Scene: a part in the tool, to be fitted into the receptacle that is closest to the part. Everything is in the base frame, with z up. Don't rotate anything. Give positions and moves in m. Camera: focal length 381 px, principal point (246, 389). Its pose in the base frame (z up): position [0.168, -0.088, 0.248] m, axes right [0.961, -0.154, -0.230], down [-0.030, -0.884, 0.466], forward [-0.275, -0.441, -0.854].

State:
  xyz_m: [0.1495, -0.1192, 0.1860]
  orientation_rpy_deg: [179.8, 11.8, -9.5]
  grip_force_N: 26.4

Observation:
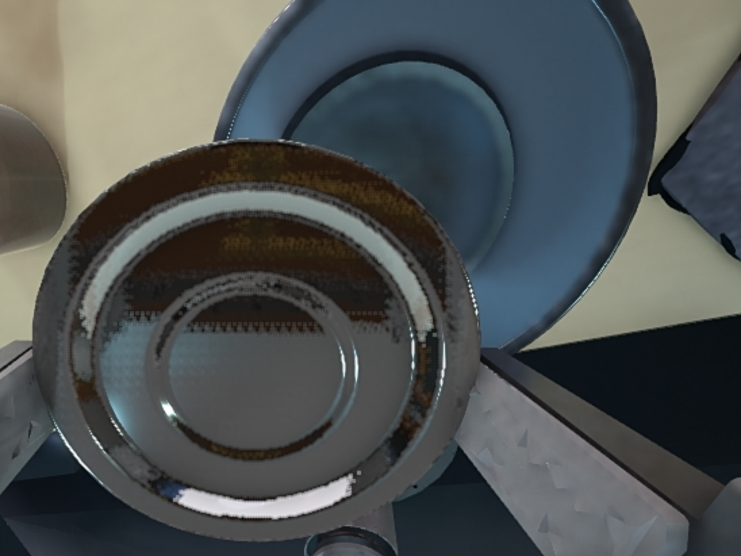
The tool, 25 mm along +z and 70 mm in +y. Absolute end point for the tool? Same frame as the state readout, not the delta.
[0.1495, -0.0492, 0.2110]
